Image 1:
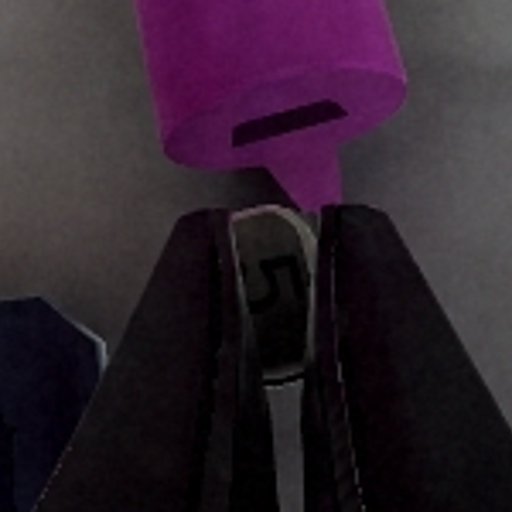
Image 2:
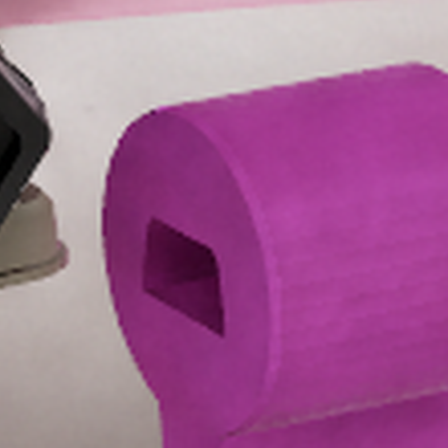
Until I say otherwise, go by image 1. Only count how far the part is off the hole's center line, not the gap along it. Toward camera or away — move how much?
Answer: 3 mm away from the camera.

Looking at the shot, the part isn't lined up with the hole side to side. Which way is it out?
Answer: Left
